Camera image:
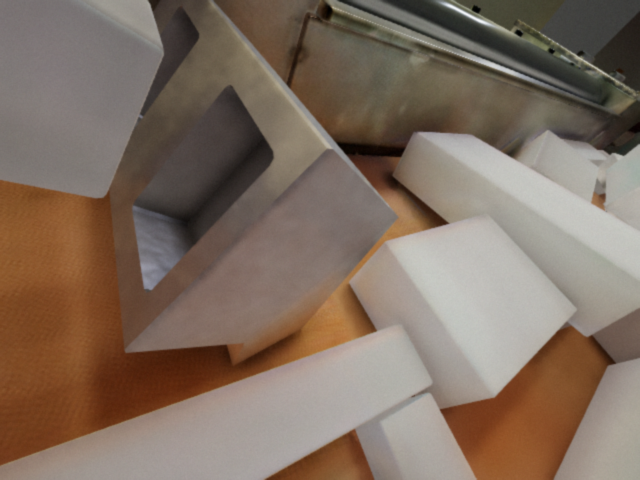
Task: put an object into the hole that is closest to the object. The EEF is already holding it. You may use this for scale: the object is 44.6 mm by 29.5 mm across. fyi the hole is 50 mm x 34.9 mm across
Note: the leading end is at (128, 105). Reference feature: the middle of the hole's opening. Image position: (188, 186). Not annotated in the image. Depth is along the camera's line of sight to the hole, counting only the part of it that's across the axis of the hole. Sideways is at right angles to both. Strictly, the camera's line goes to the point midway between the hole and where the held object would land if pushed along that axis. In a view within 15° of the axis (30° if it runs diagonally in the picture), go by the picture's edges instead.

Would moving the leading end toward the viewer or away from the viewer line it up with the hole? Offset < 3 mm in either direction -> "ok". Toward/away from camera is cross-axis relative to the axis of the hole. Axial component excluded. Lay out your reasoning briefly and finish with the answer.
Leading end at (128, 105), hole at (188, 186)
Gap along the axis ≈ 13.6 mm
Pushed straight in, it lands at (176, 133)
Its miss has a component of 33.3 px away from the viewer
Scale that way ≈ 1.7 px/mm
Offset = 33.3 / 1.7 = 19.6 mm
Answer: toward

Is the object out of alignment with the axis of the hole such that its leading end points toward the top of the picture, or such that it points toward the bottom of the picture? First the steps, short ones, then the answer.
Leading end at (128, 105)
10 mm back along its center line: (78, 84)
If it were straight, that would be at (81, 78)
The difference has a component of 6.8 px toward the bottom of the picture
At about 4.27 px/mm, that's 6.8 / 4.27 = 1.6 mm
Its tail end leans asin(1.6 / 10) = 9° that way, so its leading end points toward the top of the picture
Answer: up

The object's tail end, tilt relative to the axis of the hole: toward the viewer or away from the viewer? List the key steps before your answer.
If it were straight, the object would be seen about 75° from end-on
It's seen about 80° from end-on
Its tail end leans 80 - 75 = 5° away from the viewer, so its leading end points toward the viewer
Answer: away

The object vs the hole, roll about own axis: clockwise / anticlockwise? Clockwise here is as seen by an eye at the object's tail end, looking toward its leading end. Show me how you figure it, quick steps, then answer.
Across its leading end, its midline runs from (104, 168) to (159, 23)
Matched to the hole, that would run from (104, 170) to (158, 21)
So it's rolled about 3° clockwise
Answer: clockwise

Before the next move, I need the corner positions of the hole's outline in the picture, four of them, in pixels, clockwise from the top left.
(229, 81), (277, 157), (145, 296), (131, 205)

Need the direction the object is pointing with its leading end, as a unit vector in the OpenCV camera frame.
[0.66, 0.13, 0.74]

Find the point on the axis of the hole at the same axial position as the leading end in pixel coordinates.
(132, 162)
